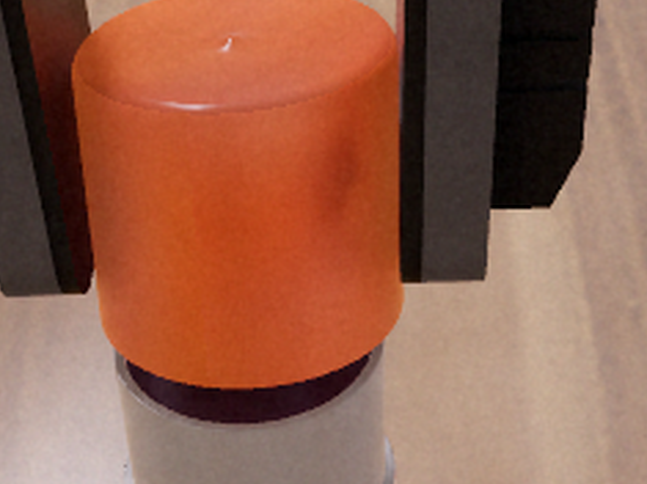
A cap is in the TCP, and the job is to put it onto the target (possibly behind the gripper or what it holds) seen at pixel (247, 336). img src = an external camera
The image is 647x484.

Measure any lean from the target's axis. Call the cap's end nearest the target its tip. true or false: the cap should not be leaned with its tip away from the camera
false
